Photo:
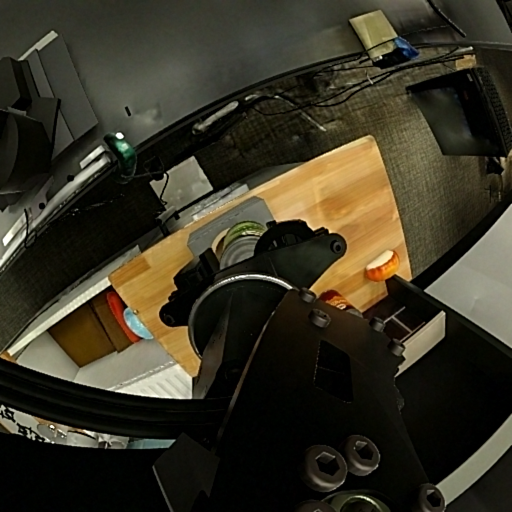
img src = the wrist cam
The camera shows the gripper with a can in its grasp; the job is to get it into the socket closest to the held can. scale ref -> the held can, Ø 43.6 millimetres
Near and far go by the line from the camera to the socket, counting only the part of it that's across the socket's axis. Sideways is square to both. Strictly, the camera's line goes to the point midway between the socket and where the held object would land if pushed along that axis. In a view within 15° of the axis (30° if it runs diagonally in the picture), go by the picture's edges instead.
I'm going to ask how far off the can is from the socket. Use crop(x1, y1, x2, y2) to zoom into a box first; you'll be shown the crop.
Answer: crop(180, 180, 320, 320)
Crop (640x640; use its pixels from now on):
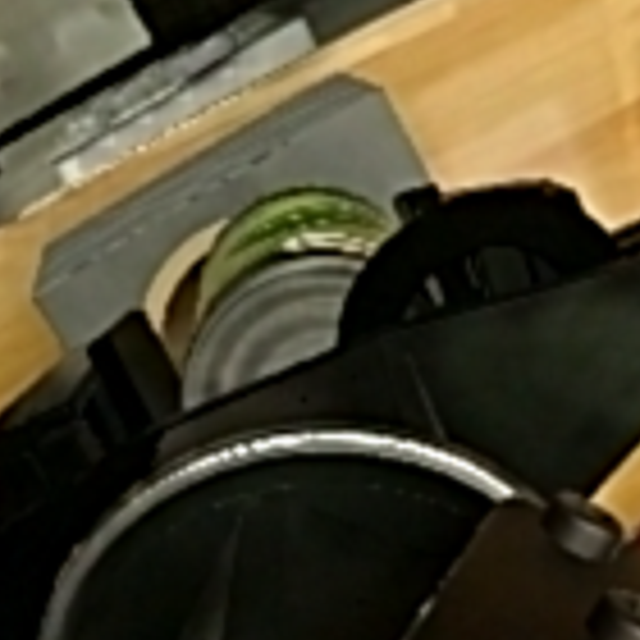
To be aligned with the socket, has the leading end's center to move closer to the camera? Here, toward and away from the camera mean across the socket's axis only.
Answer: No
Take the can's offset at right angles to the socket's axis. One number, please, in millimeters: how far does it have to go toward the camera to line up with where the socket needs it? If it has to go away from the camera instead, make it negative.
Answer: -9.4 mm
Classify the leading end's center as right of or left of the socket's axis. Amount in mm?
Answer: 12.5 mm right
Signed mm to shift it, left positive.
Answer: 12.5 mm
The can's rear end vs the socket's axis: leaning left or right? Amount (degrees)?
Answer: 7° left
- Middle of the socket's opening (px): [265, 335]
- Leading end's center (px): [310, 289]
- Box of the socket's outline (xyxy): [160, 232, 368, 432]
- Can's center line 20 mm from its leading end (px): [314, 319]
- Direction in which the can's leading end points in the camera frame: [-0.07, -0.32, 0.94]
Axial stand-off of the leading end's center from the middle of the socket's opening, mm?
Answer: Hard to tell at this size: about 3 to 29 mm. A closer look would settle it.
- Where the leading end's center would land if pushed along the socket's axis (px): [297, 270]
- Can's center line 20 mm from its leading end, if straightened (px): [328, 317]
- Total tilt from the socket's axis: 7°
